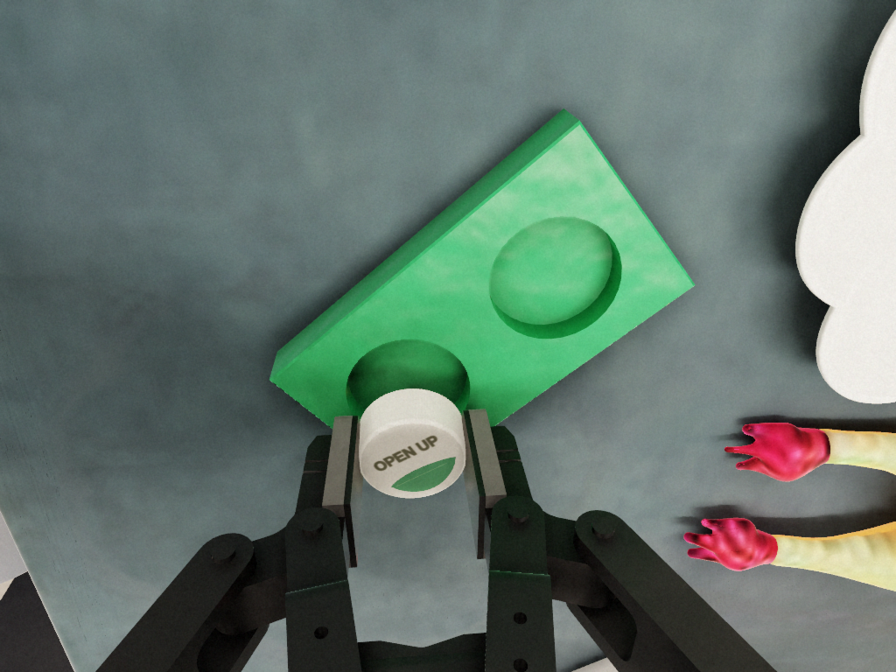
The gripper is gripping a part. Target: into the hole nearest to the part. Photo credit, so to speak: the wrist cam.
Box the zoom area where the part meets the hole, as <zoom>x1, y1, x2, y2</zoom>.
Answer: <zoom>260, 190, 550, 480</zoom>
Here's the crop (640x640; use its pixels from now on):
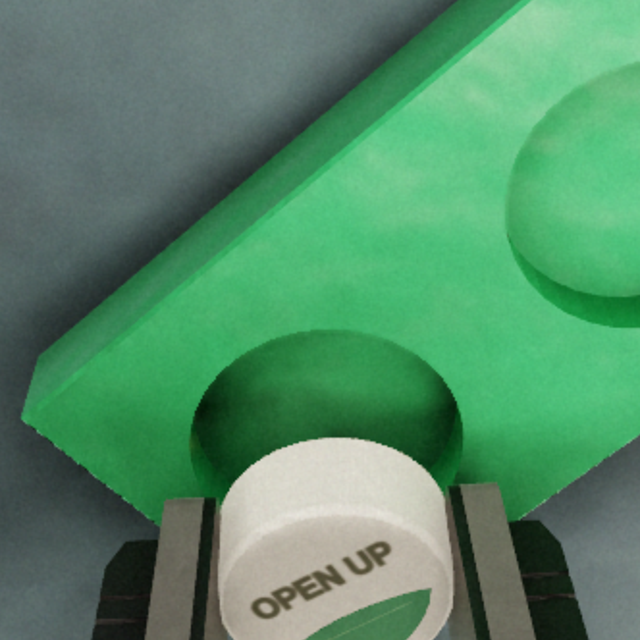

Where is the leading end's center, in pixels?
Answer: x=334, y=527

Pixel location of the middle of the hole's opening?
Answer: x=327, y=446

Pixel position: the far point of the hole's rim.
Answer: x=333, y=552

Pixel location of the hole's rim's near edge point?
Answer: x=321, y=329

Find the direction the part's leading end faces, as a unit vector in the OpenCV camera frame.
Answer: [-0.08, -0.55, 0.83]

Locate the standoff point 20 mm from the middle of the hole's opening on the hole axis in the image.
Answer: x=332, y=542

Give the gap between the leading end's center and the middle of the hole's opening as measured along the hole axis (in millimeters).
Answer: 3.1 mm

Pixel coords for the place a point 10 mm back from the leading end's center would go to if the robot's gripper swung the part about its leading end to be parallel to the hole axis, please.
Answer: x=336, y=575

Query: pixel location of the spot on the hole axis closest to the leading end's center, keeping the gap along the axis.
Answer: x=328, y=460

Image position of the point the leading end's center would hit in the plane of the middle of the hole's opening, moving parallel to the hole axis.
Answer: x=333, y=512

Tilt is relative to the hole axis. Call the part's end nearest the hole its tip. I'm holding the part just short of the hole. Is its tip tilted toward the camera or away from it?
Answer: Toward the camera.

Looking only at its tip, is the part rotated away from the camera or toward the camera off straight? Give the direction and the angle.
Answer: Toward the camera, 3.2°

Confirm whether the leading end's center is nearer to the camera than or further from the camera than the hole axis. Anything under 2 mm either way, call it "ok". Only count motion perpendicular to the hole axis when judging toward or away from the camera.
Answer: further

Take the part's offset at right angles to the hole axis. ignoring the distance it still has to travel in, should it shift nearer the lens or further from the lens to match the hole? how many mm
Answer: nearer the lens, 11.3 mm
